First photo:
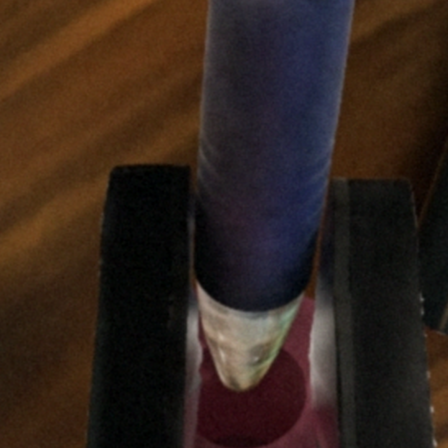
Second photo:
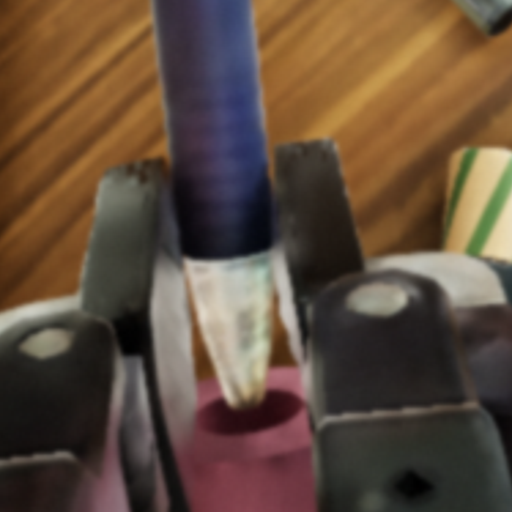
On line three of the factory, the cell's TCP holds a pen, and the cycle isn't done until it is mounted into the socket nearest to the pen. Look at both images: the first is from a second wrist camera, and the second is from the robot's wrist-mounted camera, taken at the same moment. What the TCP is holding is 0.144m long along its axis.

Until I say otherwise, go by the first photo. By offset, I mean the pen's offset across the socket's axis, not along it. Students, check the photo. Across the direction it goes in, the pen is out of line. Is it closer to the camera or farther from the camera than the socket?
Farther
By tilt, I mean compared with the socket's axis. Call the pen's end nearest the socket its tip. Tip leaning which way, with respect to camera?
Away from the camera.
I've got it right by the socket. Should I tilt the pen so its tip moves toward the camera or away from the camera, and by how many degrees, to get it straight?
Tip toward the camera, 5°
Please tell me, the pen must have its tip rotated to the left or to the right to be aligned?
To the right.
